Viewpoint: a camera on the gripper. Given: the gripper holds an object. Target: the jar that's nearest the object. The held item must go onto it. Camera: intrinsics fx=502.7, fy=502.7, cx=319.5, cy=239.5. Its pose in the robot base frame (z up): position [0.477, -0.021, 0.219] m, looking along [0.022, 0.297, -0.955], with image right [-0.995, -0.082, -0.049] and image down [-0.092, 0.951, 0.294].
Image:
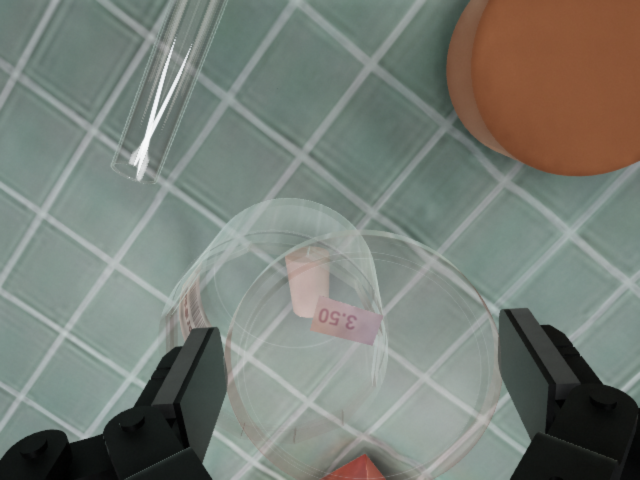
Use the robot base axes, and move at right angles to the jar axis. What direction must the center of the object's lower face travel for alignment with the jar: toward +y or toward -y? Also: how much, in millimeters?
7 mm +y
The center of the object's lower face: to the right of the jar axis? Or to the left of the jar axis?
Right
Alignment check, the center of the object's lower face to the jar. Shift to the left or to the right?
Left
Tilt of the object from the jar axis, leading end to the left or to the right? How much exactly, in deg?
1 degree right
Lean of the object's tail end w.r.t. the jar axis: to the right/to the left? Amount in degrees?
1 degree left
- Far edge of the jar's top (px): (264, 444)
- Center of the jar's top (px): (272, 352)
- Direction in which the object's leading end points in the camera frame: [0.06, -0.19, 0.98]
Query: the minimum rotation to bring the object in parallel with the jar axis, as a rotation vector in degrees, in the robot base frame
[-6, -1, 0]
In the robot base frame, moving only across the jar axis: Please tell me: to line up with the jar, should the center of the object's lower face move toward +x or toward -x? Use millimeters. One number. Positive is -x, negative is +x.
-29
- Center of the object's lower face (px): (360, 358)
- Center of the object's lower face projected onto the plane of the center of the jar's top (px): (359, 342)
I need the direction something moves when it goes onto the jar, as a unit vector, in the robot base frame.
[0.00, 0.00, -1.00]
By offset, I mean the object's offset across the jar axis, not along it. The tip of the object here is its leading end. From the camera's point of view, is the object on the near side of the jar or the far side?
The near side.
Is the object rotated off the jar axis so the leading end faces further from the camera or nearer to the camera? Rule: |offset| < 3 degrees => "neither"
Further
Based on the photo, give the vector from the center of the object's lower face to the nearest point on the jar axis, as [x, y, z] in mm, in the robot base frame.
[29.0, 6.9, 0.0]
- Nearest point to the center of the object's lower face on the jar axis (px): (267, 369)
